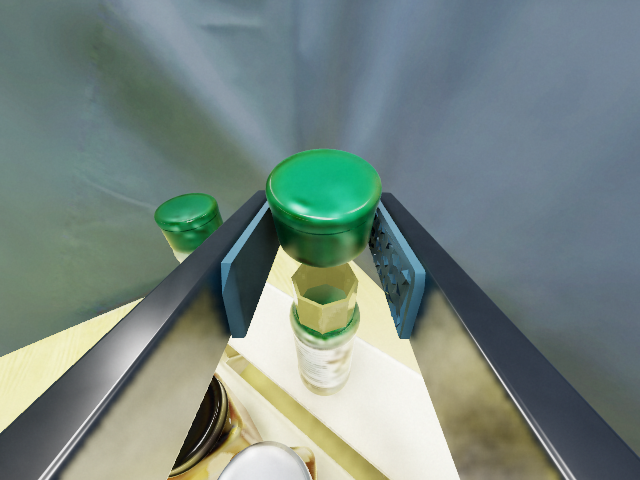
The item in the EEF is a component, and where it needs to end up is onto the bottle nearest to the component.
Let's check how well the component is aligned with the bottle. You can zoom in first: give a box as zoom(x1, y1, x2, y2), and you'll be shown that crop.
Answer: zoom(220, 120, 450, 350)
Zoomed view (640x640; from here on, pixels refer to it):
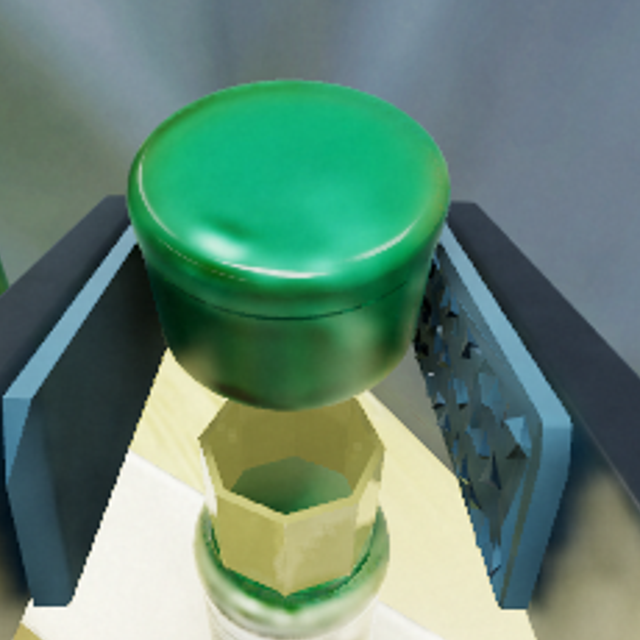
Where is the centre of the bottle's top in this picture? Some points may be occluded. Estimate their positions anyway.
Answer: x=290, y=442
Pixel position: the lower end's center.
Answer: x=288, y=303
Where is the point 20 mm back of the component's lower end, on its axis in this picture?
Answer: x=287, y=185
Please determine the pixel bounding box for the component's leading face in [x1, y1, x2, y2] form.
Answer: [160, 217, 417, 412]
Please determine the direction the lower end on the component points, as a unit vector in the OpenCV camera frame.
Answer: [0.02, 0.62, 0.79]
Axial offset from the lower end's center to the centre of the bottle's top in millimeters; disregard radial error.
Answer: 24 mm
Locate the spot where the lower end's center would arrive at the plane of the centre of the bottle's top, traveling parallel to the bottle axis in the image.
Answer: x=289, y=424
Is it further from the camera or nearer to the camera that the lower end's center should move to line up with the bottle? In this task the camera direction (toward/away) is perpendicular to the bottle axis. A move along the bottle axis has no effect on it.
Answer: nearer
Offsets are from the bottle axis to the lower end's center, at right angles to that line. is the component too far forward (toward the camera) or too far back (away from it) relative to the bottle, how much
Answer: too far back, 4 mm
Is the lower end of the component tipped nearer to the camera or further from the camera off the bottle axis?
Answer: further
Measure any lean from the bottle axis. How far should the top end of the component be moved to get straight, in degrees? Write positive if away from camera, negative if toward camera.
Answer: +11°
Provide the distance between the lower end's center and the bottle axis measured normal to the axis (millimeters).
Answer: 4 mm
